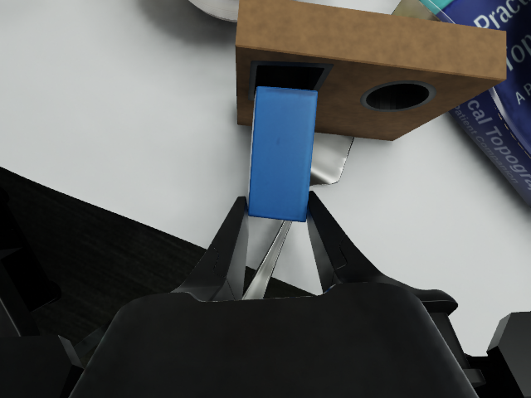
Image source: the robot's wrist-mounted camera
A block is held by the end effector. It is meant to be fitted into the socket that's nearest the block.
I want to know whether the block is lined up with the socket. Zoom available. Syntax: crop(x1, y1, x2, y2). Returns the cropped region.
crop(170, 0, 440, 270)
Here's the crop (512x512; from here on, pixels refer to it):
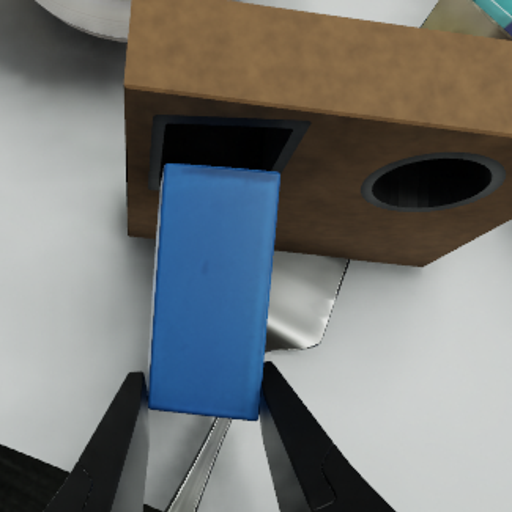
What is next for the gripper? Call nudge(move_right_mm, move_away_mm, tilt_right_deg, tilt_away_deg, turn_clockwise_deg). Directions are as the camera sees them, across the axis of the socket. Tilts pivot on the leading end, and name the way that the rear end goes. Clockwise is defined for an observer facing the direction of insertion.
nudge(0.7, -2.9, 1, -11, 0)
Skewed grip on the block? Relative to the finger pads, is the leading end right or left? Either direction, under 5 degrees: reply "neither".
Right
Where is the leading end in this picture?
(213, 180)
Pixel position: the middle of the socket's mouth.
(217, 160)
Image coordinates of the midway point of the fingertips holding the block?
(195, 379)
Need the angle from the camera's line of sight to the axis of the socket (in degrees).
63 degrees
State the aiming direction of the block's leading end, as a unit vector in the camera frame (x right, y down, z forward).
[0.08, -0.99, -0.11]
